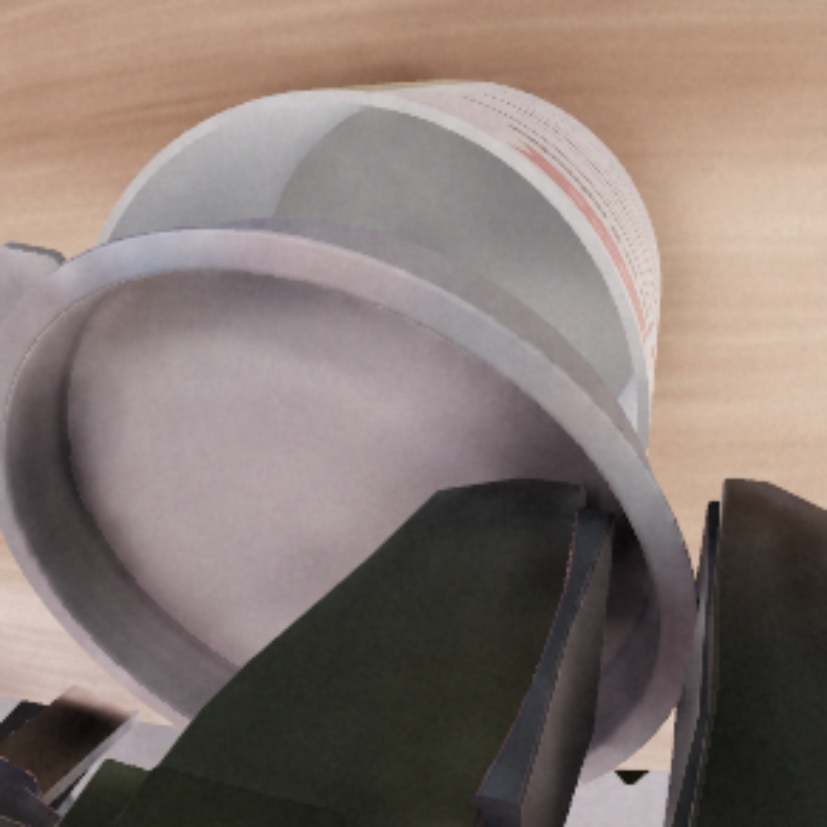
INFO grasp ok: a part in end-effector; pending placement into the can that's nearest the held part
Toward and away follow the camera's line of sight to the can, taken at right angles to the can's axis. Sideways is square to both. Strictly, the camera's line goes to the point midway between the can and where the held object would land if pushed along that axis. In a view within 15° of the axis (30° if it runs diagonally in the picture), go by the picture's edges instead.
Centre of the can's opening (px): [333, 407]
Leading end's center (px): [340, 516]
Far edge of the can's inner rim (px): [196, 581]
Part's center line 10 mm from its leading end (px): [301, 591]
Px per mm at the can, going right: 9.9
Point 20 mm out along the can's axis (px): [249, 494]
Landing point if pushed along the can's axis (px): [374, 470]
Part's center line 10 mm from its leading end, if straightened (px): [300, 571]

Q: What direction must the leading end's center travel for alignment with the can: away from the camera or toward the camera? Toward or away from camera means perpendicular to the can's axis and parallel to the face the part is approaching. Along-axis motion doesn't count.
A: Toward

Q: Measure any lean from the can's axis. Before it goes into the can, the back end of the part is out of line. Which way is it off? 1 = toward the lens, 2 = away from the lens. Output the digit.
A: 2

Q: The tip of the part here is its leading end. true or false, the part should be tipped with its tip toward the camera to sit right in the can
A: false
